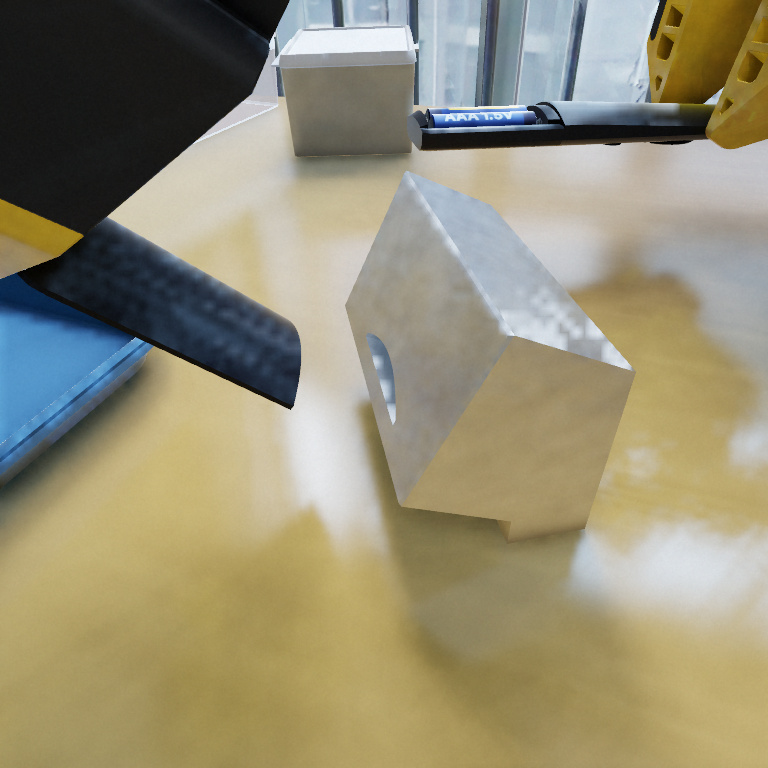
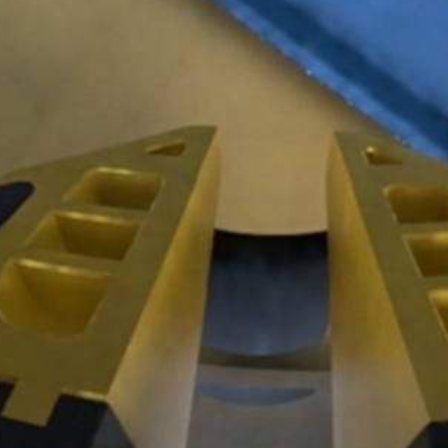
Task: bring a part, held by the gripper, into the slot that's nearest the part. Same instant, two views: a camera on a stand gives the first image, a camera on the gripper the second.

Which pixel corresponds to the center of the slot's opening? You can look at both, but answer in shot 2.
(248, 395)
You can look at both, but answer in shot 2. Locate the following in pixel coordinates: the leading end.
(250, 344)
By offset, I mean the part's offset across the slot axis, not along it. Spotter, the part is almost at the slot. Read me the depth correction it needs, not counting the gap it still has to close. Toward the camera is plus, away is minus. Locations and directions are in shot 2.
+2 mm
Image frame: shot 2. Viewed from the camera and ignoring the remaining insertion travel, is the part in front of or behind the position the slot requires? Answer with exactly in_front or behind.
behind
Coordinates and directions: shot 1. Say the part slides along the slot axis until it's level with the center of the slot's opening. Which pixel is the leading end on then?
(380, 373)
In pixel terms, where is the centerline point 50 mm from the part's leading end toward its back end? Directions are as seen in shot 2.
(255, 254)
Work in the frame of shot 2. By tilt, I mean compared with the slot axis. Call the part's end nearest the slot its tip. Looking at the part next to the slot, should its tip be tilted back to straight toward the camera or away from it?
Its tip should be tilted back toward the camera.
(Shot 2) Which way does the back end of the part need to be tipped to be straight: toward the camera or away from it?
The back end needs to be tipped away from the camera.
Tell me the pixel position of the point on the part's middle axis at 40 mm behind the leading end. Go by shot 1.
(131, 266)
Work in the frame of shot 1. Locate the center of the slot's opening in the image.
(383, 366)
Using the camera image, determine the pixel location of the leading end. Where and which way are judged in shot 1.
(293, 352)
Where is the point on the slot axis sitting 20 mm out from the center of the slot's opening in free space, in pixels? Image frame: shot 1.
(310, 348)
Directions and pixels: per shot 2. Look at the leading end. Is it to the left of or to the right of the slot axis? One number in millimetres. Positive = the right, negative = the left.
0
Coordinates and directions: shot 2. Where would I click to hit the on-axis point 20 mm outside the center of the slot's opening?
(250, 358)
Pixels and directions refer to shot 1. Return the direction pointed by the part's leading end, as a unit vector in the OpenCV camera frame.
[0.75, 0.41, 0.52]
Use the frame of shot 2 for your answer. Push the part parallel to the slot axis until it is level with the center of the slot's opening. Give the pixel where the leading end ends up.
(247, 389)
